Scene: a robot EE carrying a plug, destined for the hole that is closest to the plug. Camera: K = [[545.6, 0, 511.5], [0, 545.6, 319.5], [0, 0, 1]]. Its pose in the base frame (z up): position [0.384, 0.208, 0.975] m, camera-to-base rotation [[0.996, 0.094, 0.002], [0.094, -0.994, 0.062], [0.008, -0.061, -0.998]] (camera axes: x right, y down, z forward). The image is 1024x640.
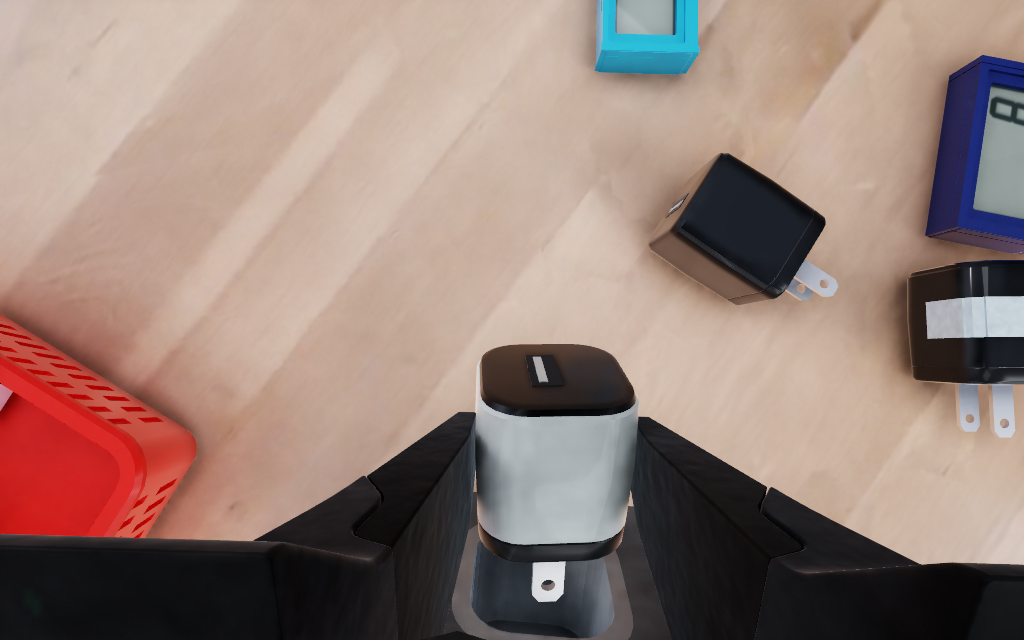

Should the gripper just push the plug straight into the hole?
Not yet. Swing the plug's back end 3° right and 5° to the far side, pivoting on its leading end. Shift the plug 7 mm to the far side. Then guide it straight in.
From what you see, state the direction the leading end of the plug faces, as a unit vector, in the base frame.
[0.07, -0.91, -0.40]
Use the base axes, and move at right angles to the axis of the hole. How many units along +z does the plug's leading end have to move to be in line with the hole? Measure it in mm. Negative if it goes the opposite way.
-7
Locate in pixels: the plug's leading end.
(542, 574)
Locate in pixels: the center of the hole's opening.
(541, 577)
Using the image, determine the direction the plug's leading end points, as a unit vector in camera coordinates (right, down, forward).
[-0.02, 0.94, 0.34]
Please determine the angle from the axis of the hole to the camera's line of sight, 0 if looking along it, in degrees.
49°
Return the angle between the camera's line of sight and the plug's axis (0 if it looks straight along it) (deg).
45°
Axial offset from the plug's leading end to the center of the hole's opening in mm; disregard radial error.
7 mm
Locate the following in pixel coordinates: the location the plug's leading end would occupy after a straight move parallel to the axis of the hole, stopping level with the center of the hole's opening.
(539, 601)
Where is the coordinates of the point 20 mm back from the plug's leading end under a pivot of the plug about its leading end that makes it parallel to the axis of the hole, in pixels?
(553, 494)
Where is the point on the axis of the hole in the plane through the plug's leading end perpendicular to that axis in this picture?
(544, 551)
